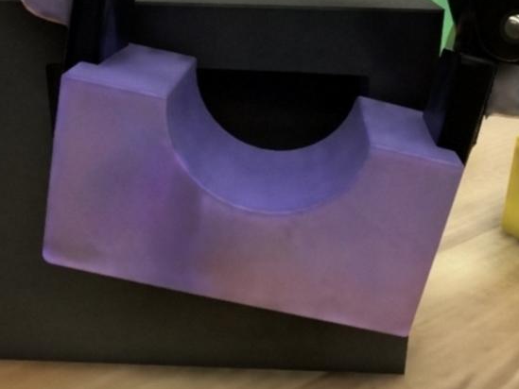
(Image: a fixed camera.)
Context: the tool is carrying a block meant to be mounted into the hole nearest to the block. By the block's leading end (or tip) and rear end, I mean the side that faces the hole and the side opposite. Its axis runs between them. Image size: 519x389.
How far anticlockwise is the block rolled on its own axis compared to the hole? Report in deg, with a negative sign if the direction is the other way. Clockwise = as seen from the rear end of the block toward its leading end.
-11.0

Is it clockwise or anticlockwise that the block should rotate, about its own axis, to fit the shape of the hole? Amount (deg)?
Anticlockwise, 11.0°

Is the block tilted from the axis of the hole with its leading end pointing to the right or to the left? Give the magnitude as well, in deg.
Right, 1.0°
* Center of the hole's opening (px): (207, 148)
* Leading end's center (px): (256, 152)
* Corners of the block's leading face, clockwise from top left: (112, 38), (431, 109), (385, 256), (93, 193)
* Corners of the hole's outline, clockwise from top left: (43, 62), (370, 72), (358, 228), (60, 218)
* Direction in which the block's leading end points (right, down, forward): [0.04, -0.35, 0.93]
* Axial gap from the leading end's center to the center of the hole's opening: 2.0 mm
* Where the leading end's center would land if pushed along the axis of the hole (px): (256, 150)
